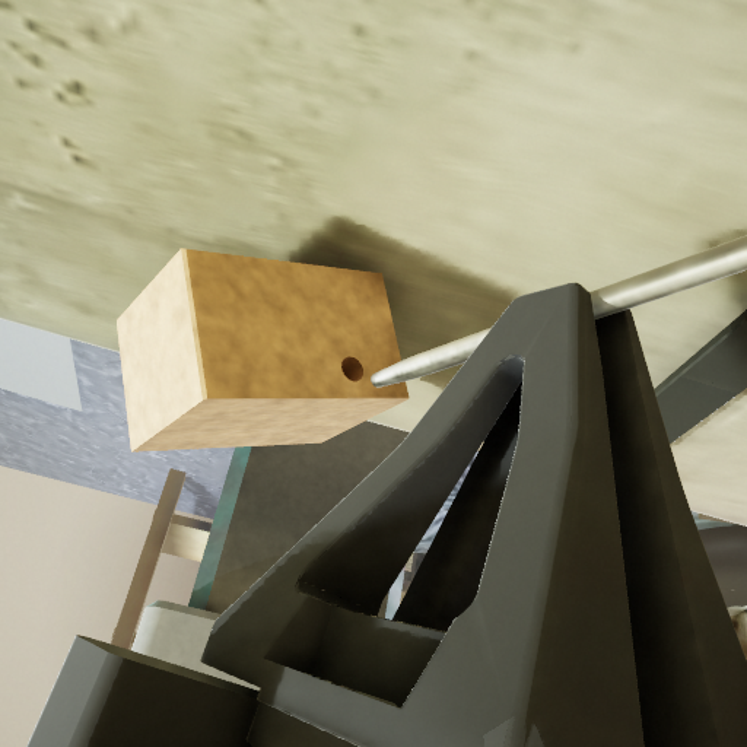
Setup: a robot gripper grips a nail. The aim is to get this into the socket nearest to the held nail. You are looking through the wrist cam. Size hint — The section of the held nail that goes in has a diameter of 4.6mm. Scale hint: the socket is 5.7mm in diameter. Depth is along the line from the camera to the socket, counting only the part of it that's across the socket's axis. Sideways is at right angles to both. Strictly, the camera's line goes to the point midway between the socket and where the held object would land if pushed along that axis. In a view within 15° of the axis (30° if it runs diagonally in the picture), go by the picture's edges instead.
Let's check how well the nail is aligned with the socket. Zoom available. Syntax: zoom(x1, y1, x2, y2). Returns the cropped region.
zoom(300, 250, 500, 450)
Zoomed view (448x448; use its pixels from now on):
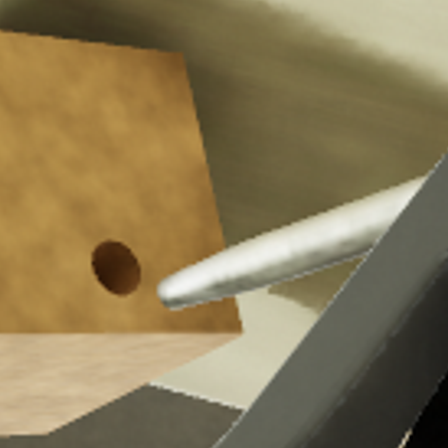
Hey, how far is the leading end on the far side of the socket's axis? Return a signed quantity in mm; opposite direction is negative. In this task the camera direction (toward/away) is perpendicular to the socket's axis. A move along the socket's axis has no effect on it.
2.8
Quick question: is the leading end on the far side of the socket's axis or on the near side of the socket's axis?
far side
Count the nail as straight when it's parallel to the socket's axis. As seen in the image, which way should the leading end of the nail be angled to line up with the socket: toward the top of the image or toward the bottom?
bottom
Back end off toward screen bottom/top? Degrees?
Toward screen bottom, 7°
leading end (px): [170, 293]
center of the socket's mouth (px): [116, 268]
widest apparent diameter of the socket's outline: 59 px
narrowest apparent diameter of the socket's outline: 44 px
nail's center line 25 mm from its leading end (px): [354, 229]
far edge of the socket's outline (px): [136, 257]
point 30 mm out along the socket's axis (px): [320, 146]
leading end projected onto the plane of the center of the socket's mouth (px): [159, 299]
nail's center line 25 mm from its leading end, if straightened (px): [342, 198]
